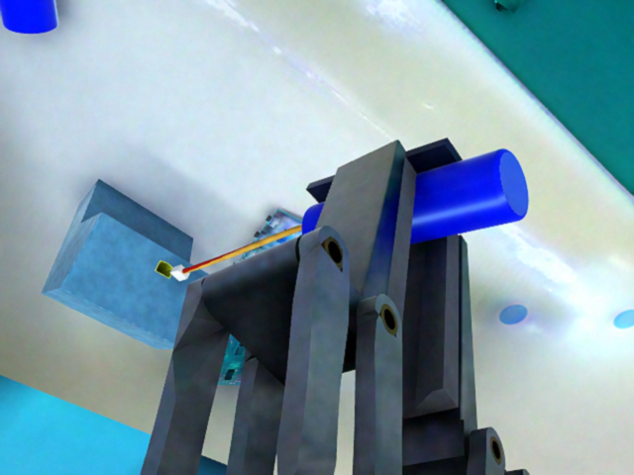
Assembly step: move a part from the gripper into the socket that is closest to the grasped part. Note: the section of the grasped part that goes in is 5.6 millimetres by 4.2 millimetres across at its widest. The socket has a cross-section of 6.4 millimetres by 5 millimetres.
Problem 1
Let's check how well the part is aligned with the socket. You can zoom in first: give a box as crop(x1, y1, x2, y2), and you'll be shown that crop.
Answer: crop(130, 220, 230, 320)
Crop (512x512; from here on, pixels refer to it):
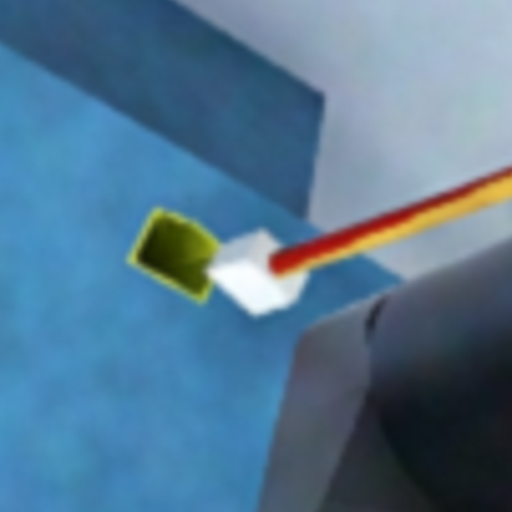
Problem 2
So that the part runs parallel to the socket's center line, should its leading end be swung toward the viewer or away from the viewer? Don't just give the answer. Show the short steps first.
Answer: Leading end at x=237, y=277
30 mm back along its center line: x=483, y=215
If it were straight, that would be at x=418, y=237
The difference has a component of 72.5 px away from the viewer
At about 11.98 px/mm, that's 72.5 / 11.98 = 6.1 mm
Its tail end leans asin(6.1 / 30) = 12° that way, so its leading end points toward the viewer
Answer: away
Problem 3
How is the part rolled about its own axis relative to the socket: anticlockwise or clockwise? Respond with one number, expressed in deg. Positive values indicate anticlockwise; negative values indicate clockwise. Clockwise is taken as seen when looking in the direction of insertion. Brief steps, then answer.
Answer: Across its leading end, its midline runs from x=213, y=255 to x=261, y=300
Matched to the socket, that would run from x=211, y=260 to x=264, y=294
So it's rolled about 10° clockwise
Answer: -10
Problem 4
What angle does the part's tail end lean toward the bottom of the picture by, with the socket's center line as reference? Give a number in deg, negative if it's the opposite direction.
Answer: -1
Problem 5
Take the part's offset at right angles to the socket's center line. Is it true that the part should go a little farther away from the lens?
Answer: No
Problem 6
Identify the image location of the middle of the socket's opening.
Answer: x=180, y=252
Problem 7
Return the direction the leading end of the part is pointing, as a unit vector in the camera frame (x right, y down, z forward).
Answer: [-0.75, 0.19, 0.63]
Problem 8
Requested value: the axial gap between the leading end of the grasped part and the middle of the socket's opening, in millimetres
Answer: 5.5 mm
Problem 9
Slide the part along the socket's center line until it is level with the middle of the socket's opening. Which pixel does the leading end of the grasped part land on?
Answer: x=208, y=284
